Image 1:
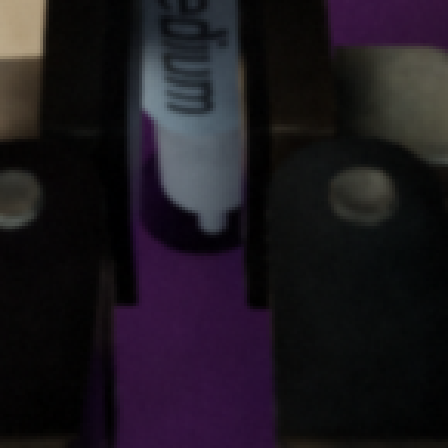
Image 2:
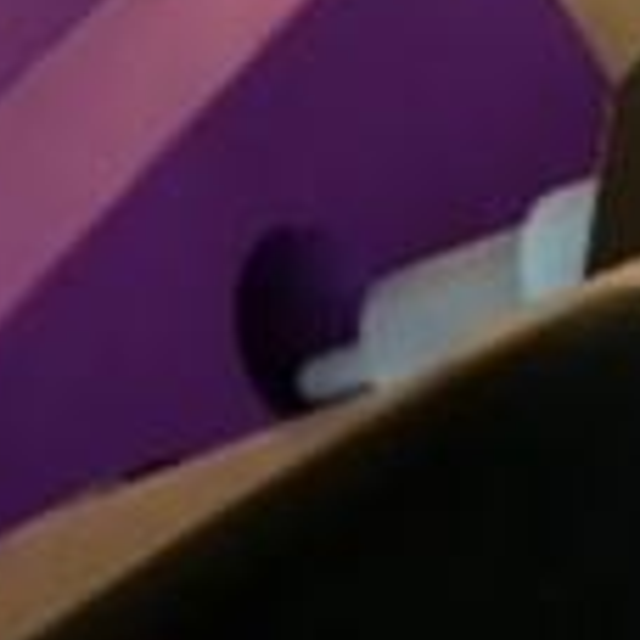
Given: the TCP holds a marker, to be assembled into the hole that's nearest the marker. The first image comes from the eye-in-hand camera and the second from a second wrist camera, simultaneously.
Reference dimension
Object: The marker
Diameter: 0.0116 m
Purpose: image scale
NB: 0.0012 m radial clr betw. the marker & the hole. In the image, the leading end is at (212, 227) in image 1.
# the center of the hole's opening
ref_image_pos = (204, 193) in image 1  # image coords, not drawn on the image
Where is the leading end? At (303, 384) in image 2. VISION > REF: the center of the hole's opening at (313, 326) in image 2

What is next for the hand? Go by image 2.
Tilt the marker's rear end 4 degrees to the near side, pivoting on its leading end. Move the marker 3.3 mm toward the top of the picture and 2.4 mm to the far side. Then push it straight in.
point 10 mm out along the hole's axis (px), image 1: (197, 137)
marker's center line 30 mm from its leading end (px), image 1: (200, 30)
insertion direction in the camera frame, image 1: [0.14, 0.61, 0.78]
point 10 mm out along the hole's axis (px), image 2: (425, 289)
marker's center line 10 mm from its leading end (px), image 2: (422, 342)
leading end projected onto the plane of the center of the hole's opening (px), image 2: (301, 385)
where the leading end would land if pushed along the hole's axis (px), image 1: (213, 228)
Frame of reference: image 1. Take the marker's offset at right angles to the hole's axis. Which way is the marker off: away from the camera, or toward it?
toward
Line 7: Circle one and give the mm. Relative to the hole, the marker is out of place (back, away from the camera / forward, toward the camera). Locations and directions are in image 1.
Forward, toward the camera, 4.1 mm
